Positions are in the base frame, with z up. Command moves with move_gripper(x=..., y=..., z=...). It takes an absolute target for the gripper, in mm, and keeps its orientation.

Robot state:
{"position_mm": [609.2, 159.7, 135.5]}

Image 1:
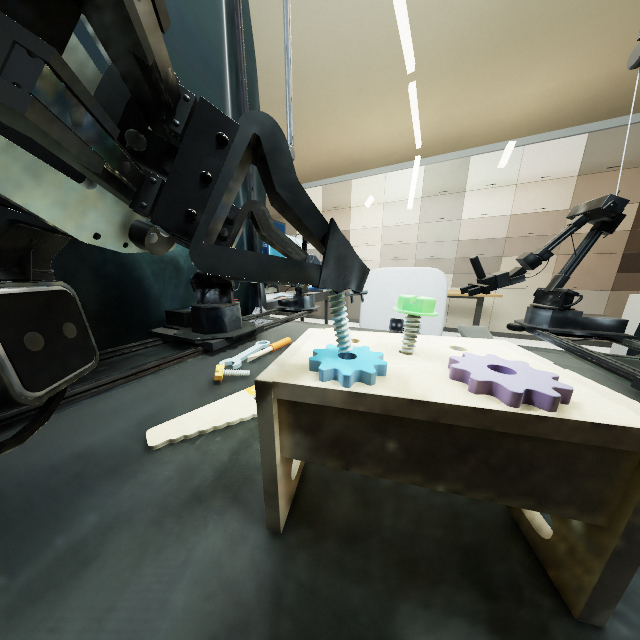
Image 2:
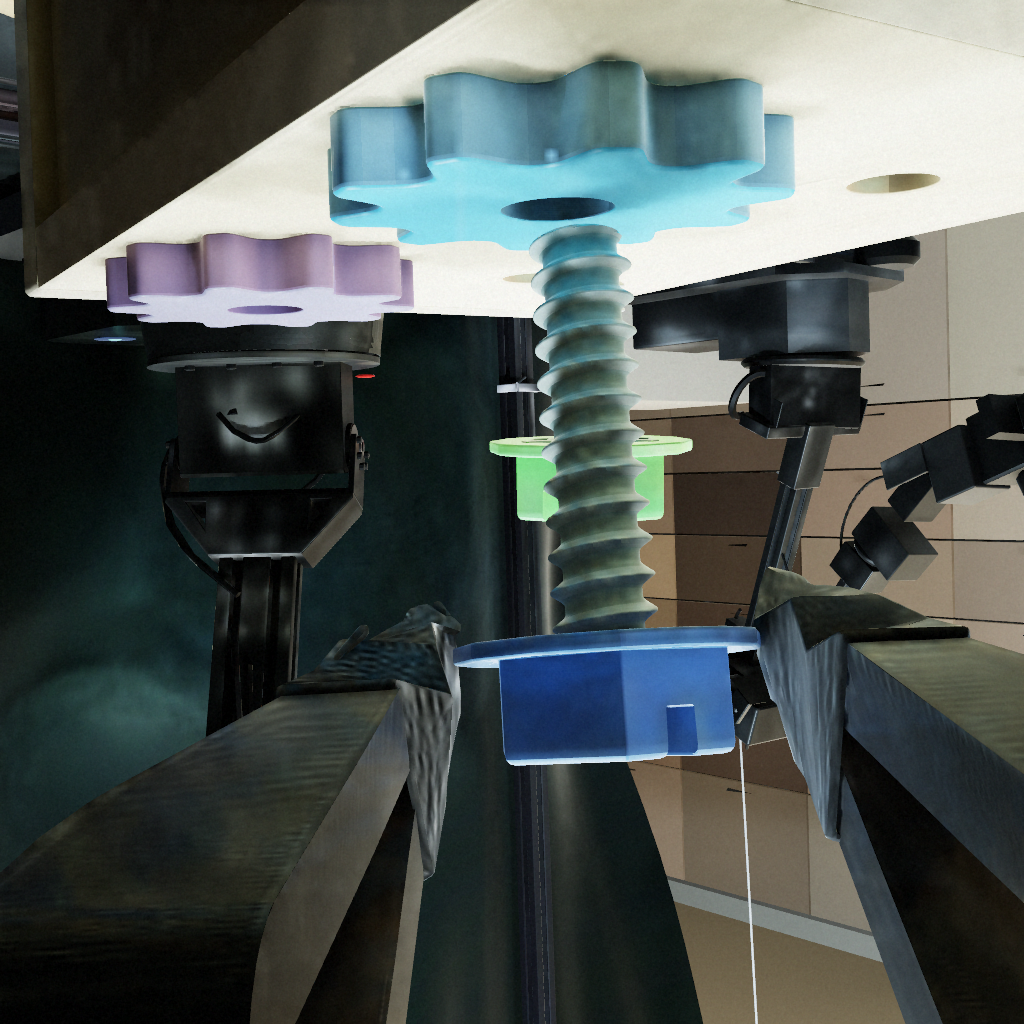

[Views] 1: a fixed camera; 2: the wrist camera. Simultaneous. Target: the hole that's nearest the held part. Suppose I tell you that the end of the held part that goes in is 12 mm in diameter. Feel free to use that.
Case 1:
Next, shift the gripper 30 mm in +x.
move_gripper(x=639.2, y=159.7, z=135.5)
